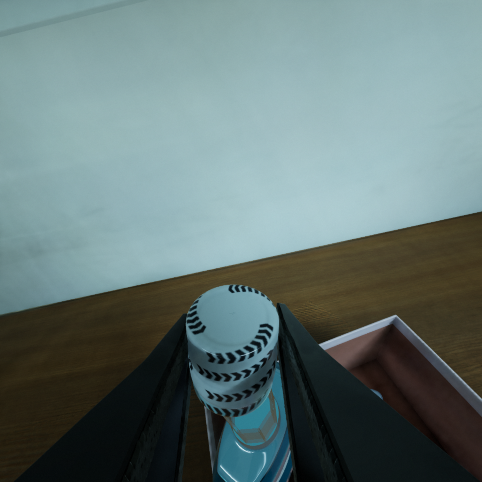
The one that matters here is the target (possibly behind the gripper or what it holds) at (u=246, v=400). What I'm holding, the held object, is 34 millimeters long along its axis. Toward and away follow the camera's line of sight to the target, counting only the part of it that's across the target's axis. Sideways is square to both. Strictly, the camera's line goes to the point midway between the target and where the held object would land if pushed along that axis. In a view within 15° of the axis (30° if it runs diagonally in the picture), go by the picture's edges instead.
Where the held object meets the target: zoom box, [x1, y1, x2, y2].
[140, 262, 360, 482]
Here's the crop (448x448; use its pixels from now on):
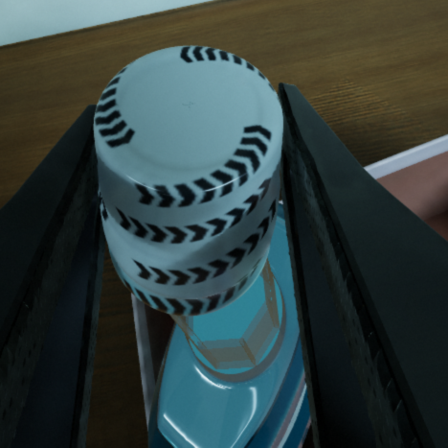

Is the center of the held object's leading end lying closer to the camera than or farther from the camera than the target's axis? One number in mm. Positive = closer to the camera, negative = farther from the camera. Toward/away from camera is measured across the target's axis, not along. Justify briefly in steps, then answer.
Leading end at [190, 222], target at [217, 280]
Gap along the axis ≈ 30.7 mm
Pushed straight on, it lands at [215, 270]
Its miss has a component of 9.6 px farther from the camera
Scale that way ≈ 4.61 px/mm
Offset = 9.6 / 4.61 = 2.1 mm
=> -2.1

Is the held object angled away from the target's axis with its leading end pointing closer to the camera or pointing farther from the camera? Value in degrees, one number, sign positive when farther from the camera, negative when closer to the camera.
-3

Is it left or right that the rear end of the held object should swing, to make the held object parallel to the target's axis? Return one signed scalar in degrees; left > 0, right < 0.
15
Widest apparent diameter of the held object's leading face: 168 px
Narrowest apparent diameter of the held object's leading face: 161 px
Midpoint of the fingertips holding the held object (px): [192, 117]
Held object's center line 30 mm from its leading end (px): [188, 119]
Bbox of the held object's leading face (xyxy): [108, 152, 270, 319]
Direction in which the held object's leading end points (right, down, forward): [-0.01, 0.87, 0.49]
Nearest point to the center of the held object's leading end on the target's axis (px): [192, 234]
